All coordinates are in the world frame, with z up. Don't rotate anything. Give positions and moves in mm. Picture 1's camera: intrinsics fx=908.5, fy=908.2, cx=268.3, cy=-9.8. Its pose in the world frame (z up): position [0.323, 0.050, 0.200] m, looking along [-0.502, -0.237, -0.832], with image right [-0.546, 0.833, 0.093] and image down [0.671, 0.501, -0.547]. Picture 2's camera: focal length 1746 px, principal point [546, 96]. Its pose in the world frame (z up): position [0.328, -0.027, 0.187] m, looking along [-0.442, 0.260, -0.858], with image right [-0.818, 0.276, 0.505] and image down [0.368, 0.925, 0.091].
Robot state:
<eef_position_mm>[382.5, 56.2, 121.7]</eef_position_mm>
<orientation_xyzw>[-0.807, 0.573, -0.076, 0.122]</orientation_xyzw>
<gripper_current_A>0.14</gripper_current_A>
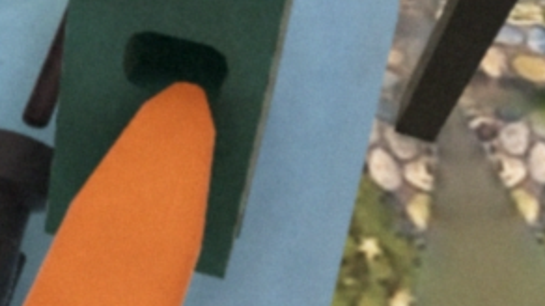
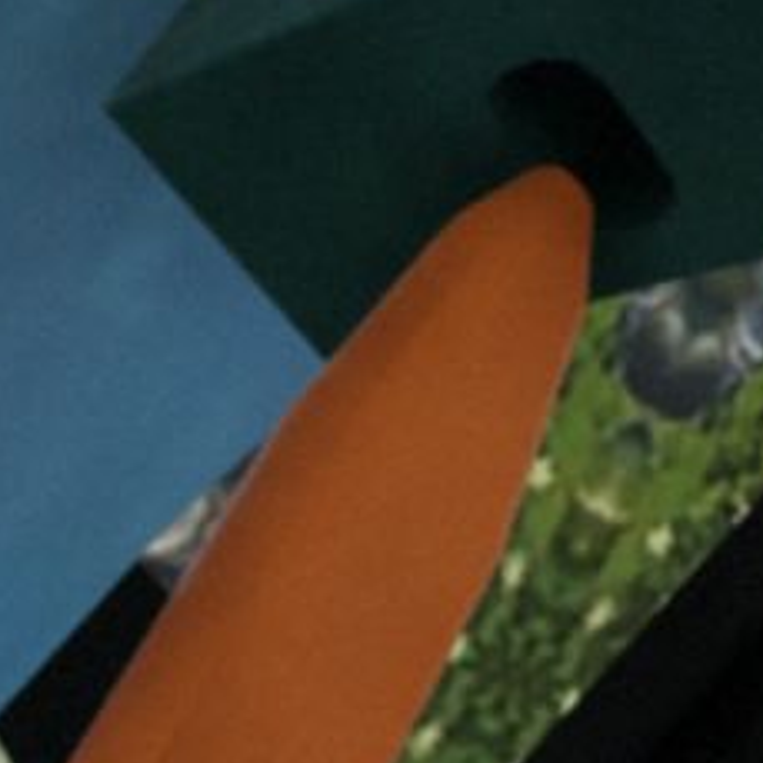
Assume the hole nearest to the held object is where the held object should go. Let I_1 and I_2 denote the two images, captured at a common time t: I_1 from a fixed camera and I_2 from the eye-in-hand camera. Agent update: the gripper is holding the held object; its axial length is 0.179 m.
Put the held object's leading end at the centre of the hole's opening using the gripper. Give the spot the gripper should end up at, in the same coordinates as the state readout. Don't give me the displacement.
[381.1, 52.7, 124.8]
